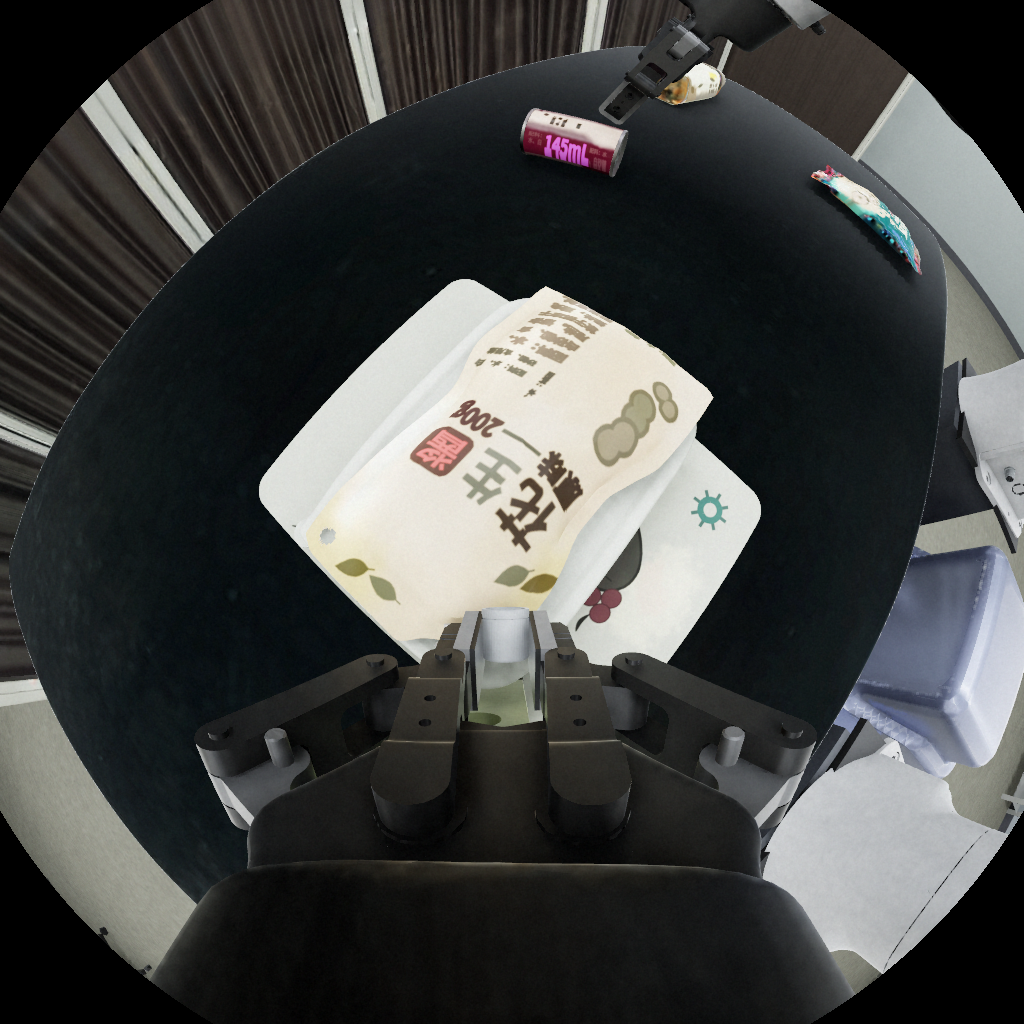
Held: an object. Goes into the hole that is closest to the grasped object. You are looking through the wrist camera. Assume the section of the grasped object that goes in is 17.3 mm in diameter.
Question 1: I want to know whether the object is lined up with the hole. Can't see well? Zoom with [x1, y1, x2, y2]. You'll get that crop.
[420, 580, 590, 750]
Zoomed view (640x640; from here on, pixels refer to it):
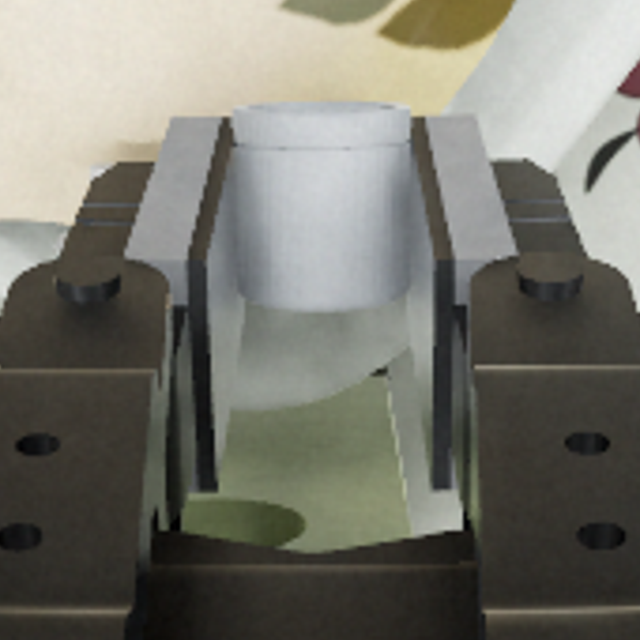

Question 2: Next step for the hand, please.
Move the object 11.0 mm left and 4.0 mm away from the camera. Then guide it straight in.

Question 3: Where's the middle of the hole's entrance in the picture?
(217, 525)

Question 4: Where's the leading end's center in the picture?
(323, 297)

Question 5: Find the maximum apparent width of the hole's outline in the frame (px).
178 px

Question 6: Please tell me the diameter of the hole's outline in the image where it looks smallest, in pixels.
56 px

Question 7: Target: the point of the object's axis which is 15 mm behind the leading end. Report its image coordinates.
(322, 146)

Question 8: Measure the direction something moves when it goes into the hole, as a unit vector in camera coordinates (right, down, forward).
[0.01, 0.98, -0.18]

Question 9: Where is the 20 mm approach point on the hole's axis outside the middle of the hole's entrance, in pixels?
(213, 340)

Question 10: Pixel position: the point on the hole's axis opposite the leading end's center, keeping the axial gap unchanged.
(212, 290)

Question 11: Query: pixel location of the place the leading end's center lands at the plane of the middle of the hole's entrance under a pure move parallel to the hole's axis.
(327, 536)

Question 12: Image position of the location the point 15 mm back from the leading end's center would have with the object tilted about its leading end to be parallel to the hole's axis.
(322, 146)
